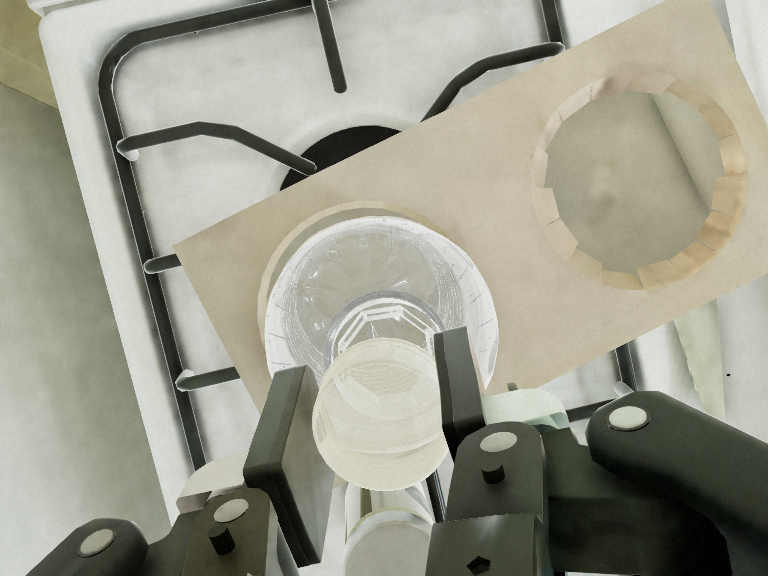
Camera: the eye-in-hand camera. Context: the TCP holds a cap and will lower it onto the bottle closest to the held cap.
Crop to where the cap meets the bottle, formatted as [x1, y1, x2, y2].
[220, 280, 510, 570]
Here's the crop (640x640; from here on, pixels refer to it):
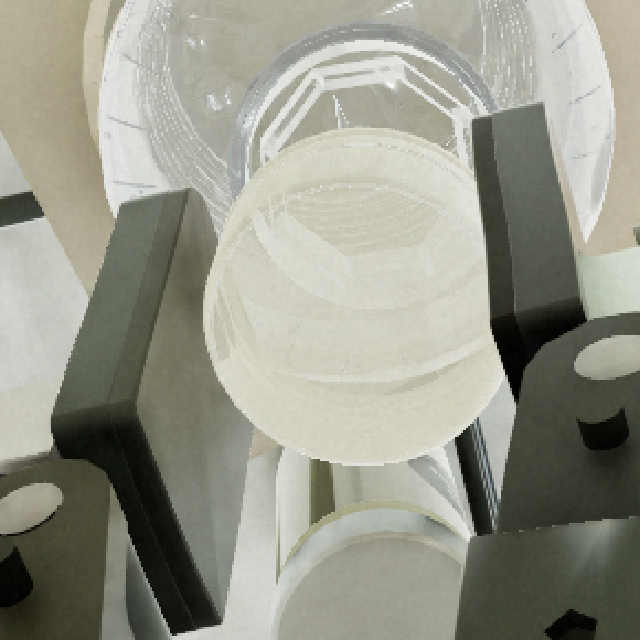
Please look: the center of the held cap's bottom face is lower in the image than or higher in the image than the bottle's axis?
lower
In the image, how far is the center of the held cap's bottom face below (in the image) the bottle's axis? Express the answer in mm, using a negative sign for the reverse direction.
7.9
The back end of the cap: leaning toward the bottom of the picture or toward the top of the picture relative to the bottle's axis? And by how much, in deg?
8.8 degrees down
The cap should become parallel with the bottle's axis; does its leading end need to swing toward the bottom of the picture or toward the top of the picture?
down
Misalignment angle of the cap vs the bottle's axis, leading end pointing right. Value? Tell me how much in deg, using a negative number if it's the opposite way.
6.3
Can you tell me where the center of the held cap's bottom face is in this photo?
(366, 270)
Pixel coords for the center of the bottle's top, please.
(375, 178)
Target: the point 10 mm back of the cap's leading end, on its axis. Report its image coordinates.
(359, 312)
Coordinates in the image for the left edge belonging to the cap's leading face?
(217, 266)
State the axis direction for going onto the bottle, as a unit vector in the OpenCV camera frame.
[-0.05, -0.06, 1.00]
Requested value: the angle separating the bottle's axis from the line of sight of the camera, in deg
9.4
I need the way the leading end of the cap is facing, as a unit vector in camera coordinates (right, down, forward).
[0.06, -0.21, 0.98]
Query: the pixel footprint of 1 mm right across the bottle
10.6
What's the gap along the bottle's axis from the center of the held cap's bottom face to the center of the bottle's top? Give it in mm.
Can't tell exactly when looking along the axis: probably 0 to 15 mm. A side view would help.
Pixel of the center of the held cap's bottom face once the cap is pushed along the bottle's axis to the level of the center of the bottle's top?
(364, 261)
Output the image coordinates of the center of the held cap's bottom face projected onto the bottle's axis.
(378, 185)
